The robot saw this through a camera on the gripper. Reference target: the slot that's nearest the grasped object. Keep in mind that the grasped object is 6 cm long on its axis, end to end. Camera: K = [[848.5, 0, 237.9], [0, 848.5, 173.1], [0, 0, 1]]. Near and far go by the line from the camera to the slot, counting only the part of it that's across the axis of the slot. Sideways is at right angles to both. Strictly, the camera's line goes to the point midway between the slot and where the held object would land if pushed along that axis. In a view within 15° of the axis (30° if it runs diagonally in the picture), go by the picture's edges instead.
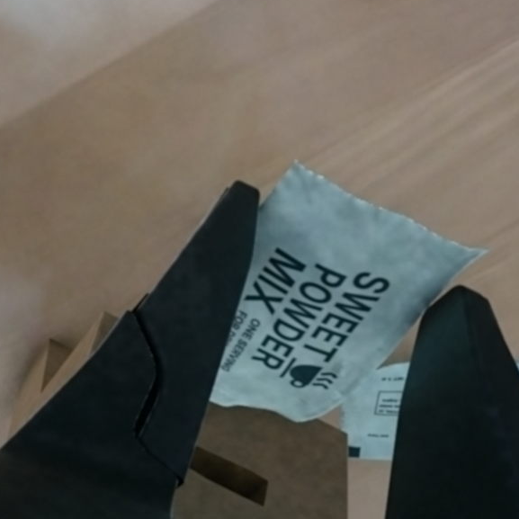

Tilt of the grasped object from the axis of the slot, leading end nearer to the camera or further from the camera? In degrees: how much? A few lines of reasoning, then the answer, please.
If it were straight, the grasped object would be seen about 46° from end-on
It's seen about 36° from end-on
Its back end leans 46 - 36 = 10° nearer to the camera, so its leading end points further from the camera
So: 10° further
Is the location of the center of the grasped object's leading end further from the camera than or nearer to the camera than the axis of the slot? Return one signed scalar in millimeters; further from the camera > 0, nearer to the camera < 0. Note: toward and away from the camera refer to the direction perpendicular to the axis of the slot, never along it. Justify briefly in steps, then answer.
Leading end at [216, 396], slot at [193, 457]
Gap along the axis ≈ 15.9 mm
Pushed straight in, it lands at [174, 438]
Its miss has a component of 2.0 px nearer to the camera
Scale that way ≈ 3.98 px/mm
Offset = 2.0 / 3.98 = 0.5 mm
So: -0.5
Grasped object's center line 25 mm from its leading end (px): [279, 331]
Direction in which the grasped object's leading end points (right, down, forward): [-0.43, 0.60, 0.67]
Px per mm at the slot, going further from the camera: 4.0
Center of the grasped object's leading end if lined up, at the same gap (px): [236, 415]
